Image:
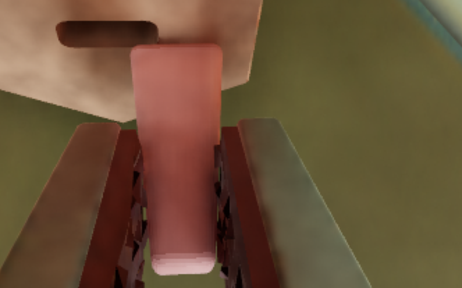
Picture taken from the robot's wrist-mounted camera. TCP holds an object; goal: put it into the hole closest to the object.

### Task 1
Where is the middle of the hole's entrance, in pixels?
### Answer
(108, 34)

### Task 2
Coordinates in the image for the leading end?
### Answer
(176, 50)

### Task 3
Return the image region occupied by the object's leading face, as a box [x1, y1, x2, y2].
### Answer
[130, 39, 221, 60]

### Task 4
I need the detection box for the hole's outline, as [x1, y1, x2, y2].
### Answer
[55, 20, 158, 47]

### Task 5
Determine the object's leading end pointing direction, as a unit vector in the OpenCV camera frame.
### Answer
[-0.05, -0.87, 0.49]

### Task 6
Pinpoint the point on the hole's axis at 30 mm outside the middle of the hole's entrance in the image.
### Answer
(96, 227)

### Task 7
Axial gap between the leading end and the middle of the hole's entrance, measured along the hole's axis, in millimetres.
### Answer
1 mm

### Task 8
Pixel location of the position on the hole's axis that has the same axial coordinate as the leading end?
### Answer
(107, 38)

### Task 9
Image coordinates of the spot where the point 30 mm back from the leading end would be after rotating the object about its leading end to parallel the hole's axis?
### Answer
(179, 239)

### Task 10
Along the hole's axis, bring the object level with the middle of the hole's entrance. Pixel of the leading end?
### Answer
(176, 46)

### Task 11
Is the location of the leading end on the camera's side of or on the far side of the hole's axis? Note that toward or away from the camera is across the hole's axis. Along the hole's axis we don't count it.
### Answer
far side

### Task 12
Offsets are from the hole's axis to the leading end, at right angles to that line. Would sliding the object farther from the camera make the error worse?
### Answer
Yes

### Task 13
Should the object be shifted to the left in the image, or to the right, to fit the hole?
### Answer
It should be shifted to the left.

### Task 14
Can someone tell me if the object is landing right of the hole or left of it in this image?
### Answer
It's landing right of it.

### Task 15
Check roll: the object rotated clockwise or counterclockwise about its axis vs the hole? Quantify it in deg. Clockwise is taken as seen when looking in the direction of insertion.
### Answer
0°

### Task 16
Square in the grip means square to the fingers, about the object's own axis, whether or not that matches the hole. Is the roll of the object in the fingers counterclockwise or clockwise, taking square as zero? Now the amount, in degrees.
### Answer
clockwise, 1°

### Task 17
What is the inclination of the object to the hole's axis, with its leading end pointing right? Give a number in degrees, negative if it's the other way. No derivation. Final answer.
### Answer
-1

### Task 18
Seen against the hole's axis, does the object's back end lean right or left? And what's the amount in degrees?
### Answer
right, 1°

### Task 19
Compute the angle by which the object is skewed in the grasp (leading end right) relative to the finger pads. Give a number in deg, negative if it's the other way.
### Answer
-1

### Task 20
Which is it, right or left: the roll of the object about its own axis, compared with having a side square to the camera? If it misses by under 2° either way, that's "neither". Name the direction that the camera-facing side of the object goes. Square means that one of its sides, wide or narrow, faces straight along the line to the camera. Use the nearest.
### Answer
neither
